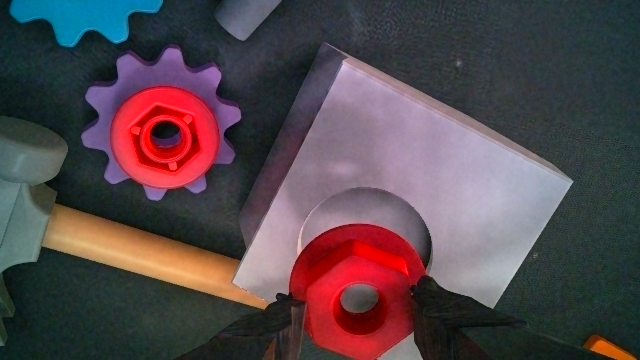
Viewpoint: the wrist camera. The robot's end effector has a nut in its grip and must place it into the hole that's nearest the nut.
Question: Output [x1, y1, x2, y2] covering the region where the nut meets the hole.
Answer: [230, 110, 480, 360]
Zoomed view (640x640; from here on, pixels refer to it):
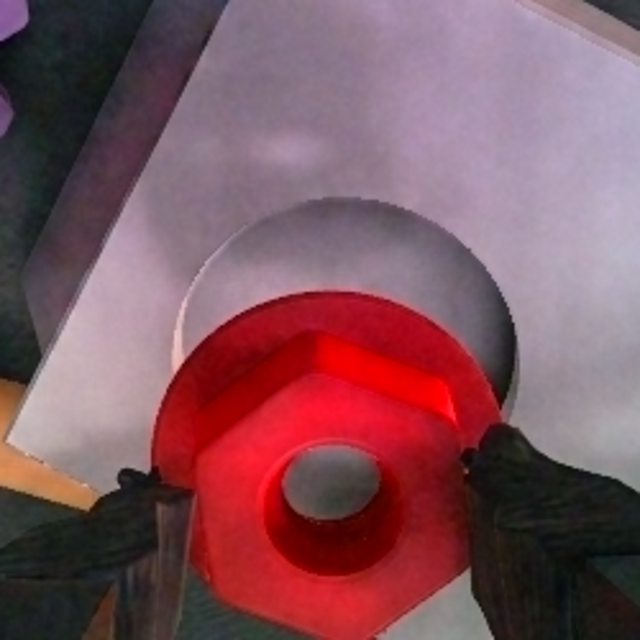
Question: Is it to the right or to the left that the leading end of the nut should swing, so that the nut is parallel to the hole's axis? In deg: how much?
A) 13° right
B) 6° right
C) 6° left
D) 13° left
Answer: B
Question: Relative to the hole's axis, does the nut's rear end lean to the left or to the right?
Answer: Right
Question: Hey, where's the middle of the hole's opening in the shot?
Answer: (344, 366)
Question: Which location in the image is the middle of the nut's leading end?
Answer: (327, 457)
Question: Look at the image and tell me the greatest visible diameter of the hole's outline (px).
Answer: 348
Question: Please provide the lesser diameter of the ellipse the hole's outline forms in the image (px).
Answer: 327
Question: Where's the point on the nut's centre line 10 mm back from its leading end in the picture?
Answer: (332, 498)
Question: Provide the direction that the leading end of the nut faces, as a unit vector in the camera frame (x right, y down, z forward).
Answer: [0.02, -0.22, 0.98]
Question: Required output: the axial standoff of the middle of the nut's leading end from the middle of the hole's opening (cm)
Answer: 2.61
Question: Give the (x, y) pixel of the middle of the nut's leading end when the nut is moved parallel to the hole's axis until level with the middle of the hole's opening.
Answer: (340, 370)
